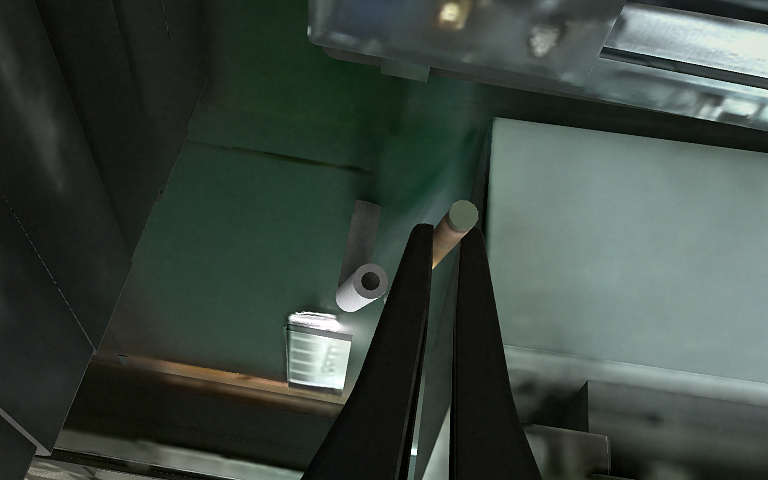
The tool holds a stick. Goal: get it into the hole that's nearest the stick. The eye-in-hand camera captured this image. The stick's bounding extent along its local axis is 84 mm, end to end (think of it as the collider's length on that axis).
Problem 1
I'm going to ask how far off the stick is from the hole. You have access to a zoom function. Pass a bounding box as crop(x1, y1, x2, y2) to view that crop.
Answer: crop(330, 250, 430, 350)
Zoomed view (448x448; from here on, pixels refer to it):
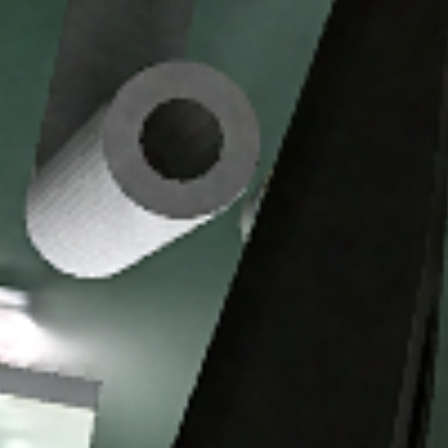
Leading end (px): (277, 222)
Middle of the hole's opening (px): (181, 139)
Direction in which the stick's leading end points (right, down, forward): [-0.12, 0.25, 0.96]
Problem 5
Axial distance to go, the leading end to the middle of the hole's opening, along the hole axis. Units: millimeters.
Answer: Unclear from nearly end-on: roughly 0 to 18 mm. A look from the side would settle it.
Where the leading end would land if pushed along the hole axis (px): (243, 239)
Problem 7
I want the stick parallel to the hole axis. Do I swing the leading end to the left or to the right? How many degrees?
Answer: Unclear from this view: probably between 23° left and 52° right. A closer look or another angle would help.
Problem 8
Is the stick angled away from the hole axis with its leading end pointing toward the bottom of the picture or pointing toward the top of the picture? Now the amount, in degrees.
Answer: Can't tell exactly from this view: probably between 39° up and 36° down. A closer look or another angle would help.
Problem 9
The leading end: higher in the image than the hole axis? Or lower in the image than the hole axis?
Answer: Lower
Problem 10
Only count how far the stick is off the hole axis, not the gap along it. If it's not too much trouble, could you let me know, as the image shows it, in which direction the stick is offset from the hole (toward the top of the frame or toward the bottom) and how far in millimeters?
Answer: Toward the bottom of the frame, 6.6 mm
